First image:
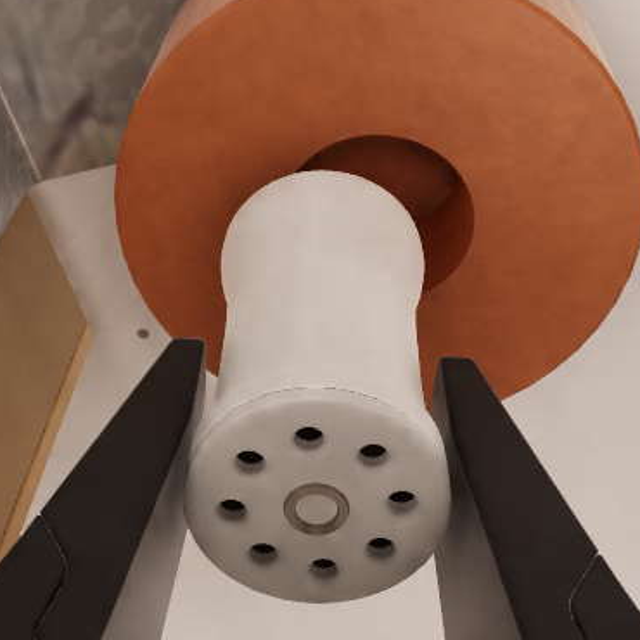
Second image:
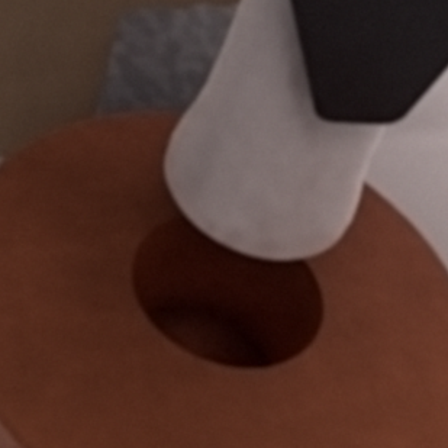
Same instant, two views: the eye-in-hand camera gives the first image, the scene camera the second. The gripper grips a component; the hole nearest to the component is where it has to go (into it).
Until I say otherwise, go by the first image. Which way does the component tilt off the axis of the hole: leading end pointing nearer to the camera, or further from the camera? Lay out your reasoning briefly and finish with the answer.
Leading end at [322, 255]
50 mm back along its center line: [317, 475]
If it were straight, that would be at [304, 486]
The difference has a component of 11.0 px nearer to the camera
At about 6.61 px/mm, that's 11.0 / 6.61 = 1.7 mm
Its rear end leans asin(1.7 / 50) = 2° that way, so its leading end points further from the camera
So: Further
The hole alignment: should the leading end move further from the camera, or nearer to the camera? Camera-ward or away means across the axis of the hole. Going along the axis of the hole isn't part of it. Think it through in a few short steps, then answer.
The first image: leading end at [322, 255], hole at [376, 223]
The second image: leading end at [255, 190], hole at [229, 285]
Let g be the gap along the axis, d the offset away from the first image's camera, and s the offset to the right in the first image
s ≈ -8.3 mm
In the first image it looks 5.0 mm out along the axis: 0.5 g + 0.87 d + 0.04 s = 5.0
In the second image it looks 15.3 mm out along the axis: 0.7 g - 0.3 d - 0.65 s = 15.3
Solving: g = 13.5 mm, d = -1.6 mm
So: Further
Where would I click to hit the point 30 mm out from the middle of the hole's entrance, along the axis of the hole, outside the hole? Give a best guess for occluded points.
[376, 329]
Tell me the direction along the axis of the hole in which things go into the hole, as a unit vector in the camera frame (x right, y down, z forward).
[0.06, -0.50, 0.86]
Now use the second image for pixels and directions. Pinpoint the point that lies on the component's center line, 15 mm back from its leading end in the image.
[288, 120]
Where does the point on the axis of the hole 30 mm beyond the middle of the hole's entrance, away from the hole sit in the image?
[288, 146]
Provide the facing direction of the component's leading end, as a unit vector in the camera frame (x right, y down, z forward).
[-0.32, 0.70, 0.64]
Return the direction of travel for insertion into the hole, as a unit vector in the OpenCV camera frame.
[-0.28, 0.72, 0.63]
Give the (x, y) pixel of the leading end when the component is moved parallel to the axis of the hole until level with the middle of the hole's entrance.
[232, 247]
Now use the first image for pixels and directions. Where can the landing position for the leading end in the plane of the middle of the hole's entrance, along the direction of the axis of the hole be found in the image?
[325, 212]
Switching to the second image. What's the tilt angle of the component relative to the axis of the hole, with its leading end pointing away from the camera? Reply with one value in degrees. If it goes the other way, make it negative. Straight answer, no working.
1
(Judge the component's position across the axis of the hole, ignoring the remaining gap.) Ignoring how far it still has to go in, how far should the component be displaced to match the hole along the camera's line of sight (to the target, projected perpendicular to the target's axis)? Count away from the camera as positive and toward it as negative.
-8.2 mm
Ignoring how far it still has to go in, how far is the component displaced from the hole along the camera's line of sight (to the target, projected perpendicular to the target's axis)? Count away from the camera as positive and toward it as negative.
+8.2 mm
